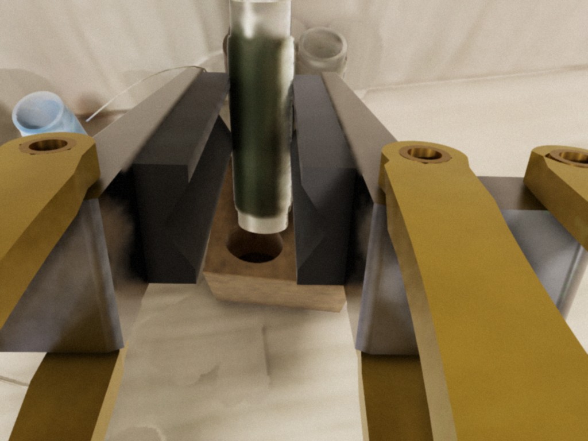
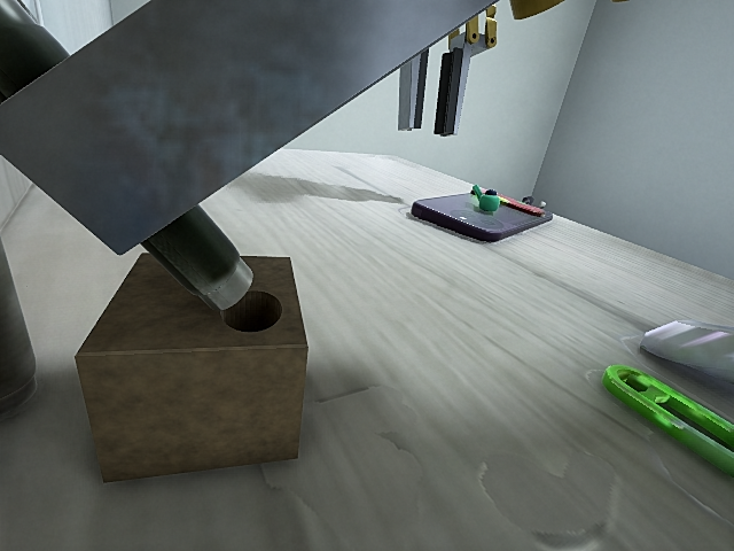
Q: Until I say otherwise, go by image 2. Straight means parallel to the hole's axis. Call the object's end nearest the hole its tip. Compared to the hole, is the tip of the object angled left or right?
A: Right.

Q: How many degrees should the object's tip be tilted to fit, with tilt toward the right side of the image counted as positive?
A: -36°

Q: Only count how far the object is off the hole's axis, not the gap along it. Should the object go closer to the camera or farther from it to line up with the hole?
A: Closer

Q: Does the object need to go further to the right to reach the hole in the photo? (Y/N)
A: Y

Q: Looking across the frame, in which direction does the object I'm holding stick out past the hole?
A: To the left.

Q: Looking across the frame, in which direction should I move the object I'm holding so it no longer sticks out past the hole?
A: To the right.

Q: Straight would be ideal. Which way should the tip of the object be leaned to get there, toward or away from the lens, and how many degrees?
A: Toward the lens, 3°
